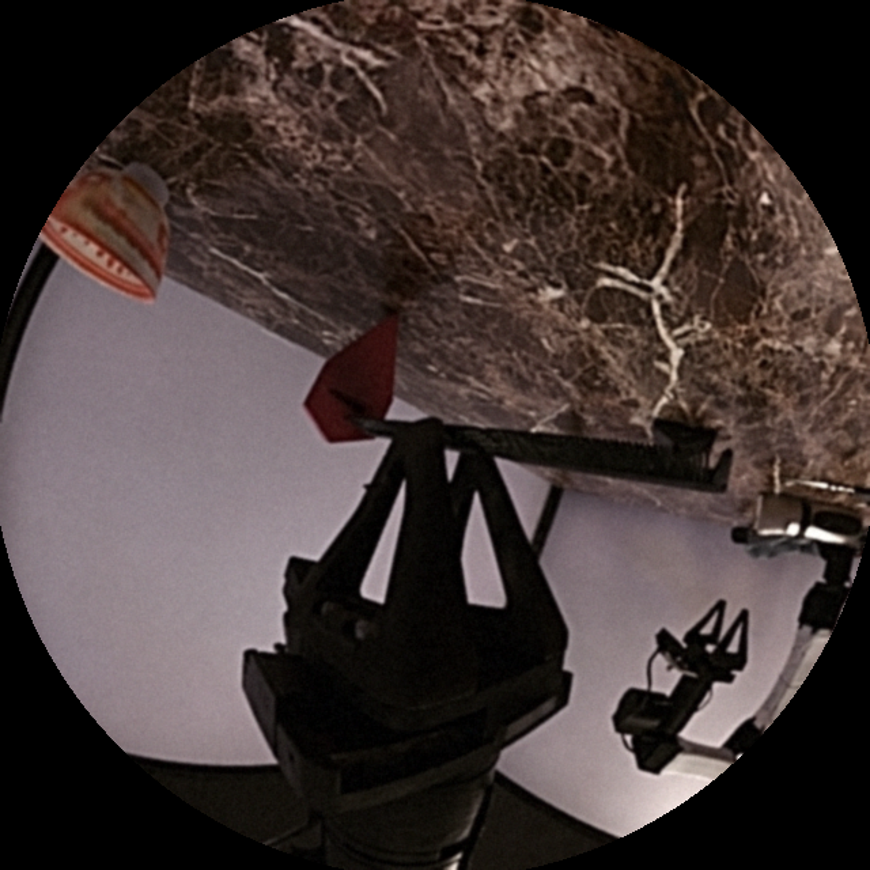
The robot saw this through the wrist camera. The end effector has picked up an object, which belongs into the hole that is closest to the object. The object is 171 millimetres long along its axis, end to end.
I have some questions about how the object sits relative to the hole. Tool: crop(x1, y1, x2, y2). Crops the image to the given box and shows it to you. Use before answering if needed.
crop(290, 350, 430, 490)
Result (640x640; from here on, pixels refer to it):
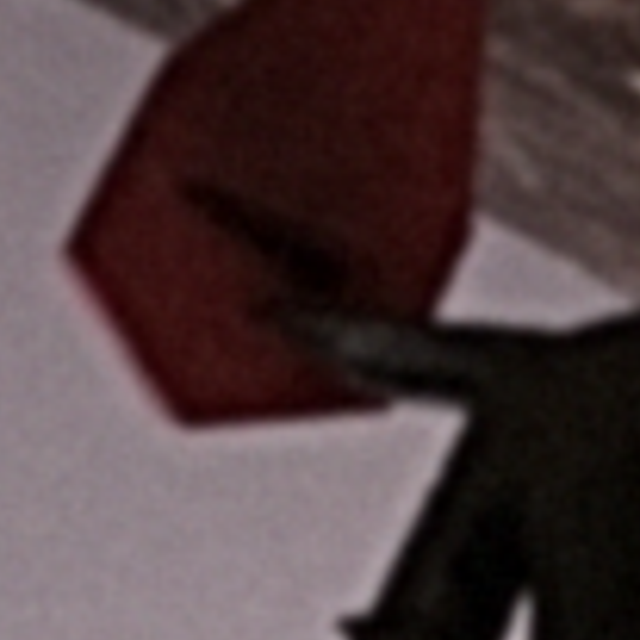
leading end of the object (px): (320, 349)
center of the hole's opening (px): (277, 236)
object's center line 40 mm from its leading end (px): (465, 365)
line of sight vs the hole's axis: 12 degrees
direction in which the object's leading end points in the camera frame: [-0.59, -0.07, 0.80]

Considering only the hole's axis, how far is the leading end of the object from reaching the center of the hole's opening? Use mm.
Can't tell exactly when looking along the axis: probably 0 to 17 mm. A look from the side would settle it.
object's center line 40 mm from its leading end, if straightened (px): (406, 352)
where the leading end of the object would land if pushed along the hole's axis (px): (316, 348)

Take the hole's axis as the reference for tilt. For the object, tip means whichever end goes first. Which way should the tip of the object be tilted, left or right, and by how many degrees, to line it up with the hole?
Right, 9 degrees

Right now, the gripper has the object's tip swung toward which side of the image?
Left

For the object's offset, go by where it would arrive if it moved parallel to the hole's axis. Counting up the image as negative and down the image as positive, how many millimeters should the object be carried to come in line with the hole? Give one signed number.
-14.6 mm

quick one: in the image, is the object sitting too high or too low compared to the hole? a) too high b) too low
b

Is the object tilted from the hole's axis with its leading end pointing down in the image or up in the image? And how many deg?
up, 2 degrees

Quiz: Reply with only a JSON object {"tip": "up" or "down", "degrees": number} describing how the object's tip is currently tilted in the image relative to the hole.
{"tip": "up", "degrees": 2}
